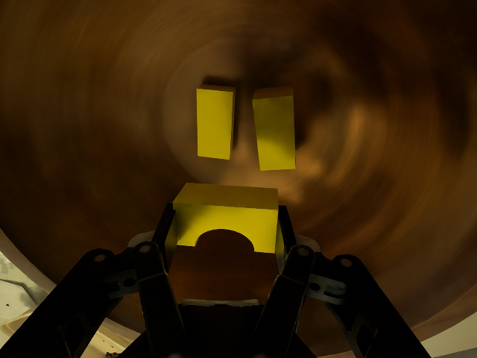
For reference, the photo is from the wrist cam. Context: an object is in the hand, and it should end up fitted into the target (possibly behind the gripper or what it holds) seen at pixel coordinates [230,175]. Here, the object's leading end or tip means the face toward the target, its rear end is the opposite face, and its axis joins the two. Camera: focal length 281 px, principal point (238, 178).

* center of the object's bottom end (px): (231, 205)
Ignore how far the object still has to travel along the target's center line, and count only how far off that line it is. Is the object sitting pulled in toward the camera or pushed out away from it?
Pushed out away from the camera, 20 mm.
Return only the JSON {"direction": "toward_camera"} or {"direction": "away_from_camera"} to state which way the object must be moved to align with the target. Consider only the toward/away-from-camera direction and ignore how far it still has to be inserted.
{"direction": "toward_camera"}
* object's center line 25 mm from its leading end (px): (225, 224)
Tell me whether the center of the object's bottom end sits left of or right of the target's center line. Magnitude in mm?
right, 5 mm
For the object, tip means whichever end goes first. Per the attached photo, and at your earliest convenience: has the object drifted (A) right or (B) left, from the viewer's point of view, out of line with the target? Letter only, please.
A
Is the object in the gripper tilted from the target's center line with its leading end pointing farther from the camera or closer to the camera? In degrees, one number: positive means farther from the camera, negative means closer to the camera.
10
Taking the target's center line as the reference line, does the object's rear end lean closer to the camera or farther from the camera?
closer
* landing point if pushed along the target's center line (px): (232, 201)
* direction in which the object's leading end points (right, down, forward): [0.11, -0.38, 0.92]
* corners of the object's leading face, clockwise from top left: (186, 182), (277, 188), (274, 227), (188, 220)
